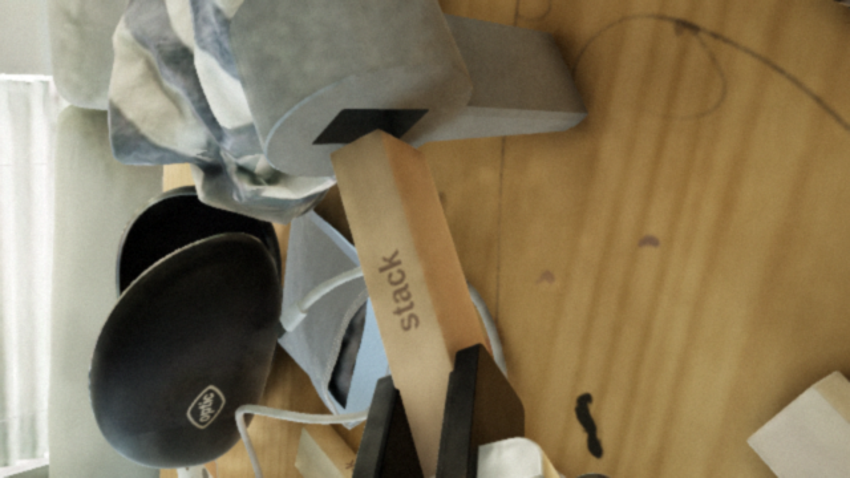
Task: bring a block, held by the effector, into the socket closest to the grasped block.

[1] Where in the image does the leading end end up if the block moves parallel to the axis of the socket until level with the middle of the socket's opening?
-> [374, 141]

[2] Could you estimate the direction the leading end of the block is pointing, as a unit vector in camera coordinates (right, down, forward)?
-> [-0.29, -0.92, 0.26]

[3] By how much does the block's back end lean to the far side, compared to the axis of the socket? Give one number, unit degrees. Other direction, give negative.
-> -1.0

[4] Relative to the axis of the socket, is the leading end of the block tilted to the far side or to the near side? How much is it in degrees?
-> Far side, 1.0°

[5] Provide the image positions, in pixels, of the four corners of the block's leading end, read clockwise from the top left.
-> [327, 153], [378, 127], [424, 151], [378, 174]

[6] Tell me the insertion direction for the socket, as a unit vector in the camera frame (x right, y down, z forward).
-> [-0.35, -0.90, 0.25]

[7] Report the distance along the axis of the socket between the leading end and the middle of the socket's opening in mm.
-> 3.2 mm

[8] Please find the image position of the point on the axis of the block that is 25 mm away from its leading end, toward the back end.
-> [407, 247]

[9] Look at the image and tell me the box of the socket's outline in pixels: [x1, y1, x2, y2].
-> [310, 108, 430, 144]

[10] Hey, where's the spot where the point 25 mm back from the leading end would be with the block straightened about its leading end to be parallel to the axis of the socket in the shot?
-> [413, 246]

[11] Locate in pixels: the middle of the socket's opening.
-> [371, 126]

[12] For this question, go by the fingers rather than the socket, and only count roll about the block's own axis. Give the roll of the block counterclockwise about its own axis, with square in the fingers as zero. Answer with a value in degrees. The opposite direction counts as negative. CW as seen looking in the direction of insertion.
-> 0.6

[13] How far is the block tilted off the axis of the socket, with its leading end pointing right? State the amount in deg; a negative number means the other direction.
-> 3.6

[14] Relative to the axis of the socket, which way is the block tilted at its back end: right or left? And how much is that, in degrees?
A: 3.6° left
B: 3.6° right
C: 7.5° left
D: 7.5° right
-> A

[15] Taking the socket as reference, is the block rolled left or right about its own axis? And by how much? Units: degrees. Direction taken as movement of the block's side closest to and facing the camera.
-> Right, 26.8°

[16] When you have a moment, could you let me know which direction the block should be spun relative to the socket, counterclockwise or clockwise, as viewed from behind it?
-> Counterclockwise

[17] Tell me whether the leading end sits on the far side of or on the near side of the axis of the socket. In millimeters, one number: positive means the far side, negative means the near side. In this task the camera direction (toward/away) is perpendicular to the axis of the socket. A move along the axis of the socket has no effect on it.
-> 8.6

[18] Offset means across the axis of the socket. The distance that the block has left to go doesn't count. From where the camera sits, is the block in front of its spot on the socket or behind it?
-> behind

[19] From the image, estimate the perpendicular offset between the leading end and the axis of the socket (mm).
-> 8.6 mm
